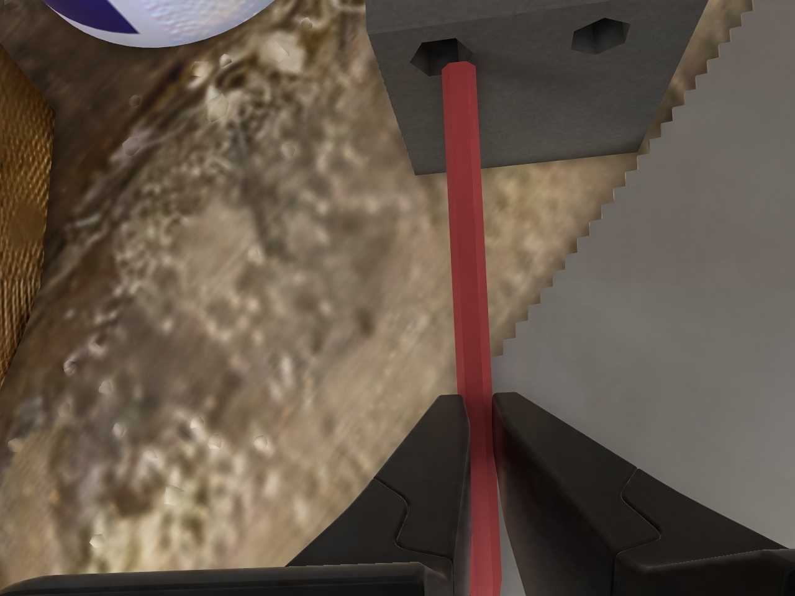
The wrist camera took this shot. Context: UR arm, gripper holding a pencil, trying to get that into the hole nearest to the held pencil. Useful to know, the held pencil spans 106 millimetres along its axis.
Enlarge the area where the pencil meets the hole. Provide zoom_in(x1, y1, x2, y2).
zoom_in(330, 0, 600, 270)
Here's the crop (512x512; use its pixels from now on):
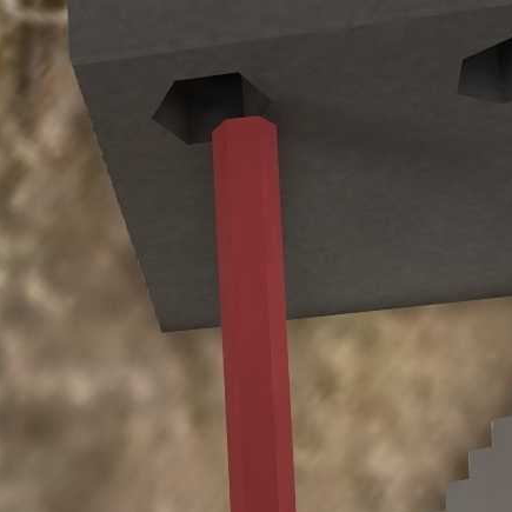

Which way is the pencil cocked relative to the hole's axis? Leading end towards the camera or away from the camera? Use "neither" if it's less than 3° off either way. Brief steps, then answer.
If it were straight, the pencil would be seen about 58° from end-on
It's seen about 68° from end-on
Its tail end leans 68 - 58 = 10° away from the camera, so its leading end points towards the camera
Answer: towards

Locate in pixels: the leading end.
[243, 128]

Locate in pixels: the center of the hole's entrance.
[211, 110]

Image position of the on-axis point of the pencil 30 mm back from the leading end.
[259, 447]

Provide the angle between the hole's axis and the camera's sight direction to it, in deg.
57°

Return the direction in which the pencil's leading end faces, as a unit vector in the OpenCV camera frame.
[-0.05, -1.00, 0.04]

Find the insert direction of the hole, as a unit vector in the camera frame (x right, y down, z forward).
[-0.05, -0.97, 0.22]

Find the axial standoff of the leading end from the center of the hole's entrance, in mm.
2.2 mm

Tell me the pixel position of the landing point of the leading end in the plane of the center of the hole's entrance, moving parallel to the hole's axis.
[242, 107]

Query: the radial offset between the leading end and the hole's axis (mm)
2.9 mm
